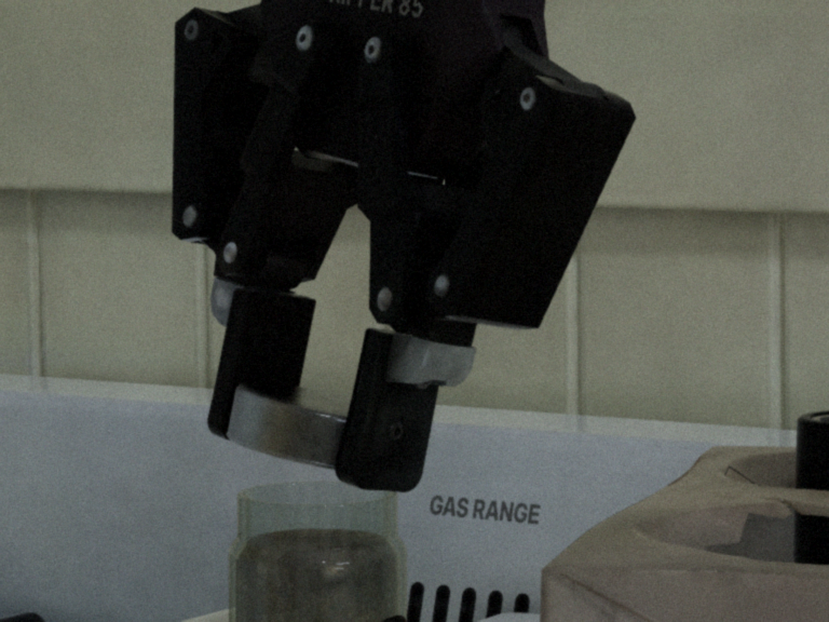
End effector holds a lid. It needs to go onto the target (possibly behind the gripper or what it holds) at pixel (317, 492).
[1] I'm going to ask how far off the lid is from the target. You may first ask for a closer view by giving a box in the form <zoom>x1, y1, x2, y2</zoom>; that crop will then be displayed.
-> <zoom>160, 282, 500, 622</zoom>
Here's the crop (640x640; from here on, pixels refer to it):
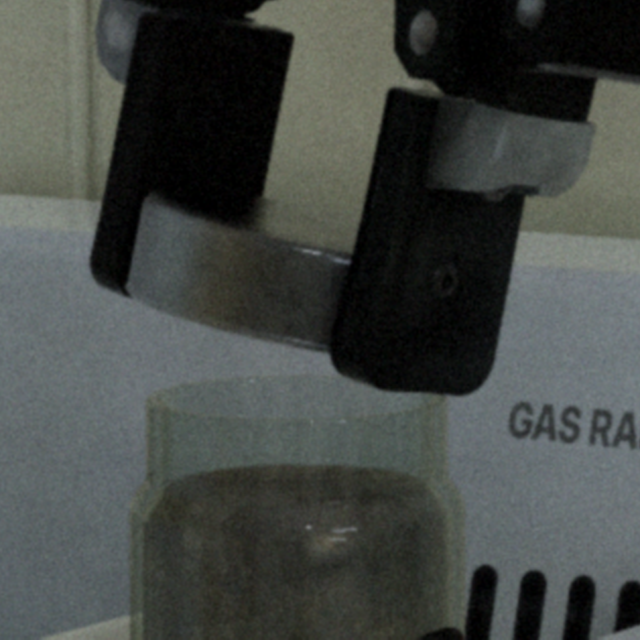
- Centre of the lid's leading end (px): (296, 323)
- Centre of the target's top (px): (296, 397)
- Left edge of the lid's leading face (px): (124, 290)
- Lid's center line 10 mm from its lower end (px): (311, 247)
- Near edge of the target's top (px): (297, 420)
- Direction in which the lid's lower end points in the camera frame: [-0.20, 0.98, 0.08]
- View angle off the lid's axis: 82.3 degrees
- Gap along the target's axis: 9.4 mm
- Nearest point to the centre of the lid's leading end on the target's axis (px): (296, 324)
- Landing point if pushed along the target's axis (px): (296, 396)
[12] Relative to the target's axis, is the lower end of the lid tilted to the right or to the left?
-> Left
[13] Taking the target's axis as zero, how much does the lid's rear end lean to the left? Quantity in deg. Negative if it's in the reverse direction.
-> -11.4
